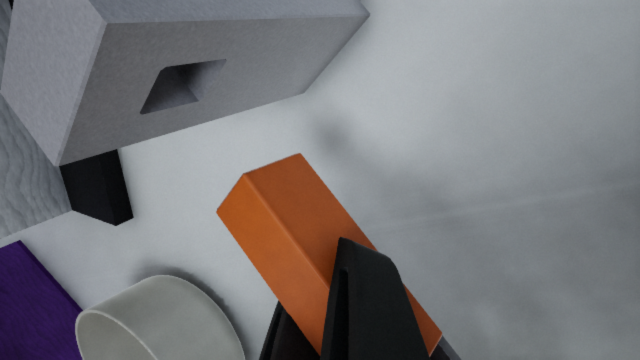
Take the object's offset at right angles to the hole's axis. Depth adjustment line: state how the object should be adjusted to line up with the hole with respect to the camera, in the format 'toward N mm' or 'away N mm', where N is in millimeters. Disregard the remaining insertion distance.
away 4 mm
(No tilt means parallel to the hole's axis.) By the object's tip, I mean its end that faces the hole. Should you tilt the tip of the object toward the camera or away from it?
toward
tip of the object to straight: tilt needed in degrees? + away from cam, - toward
-6°
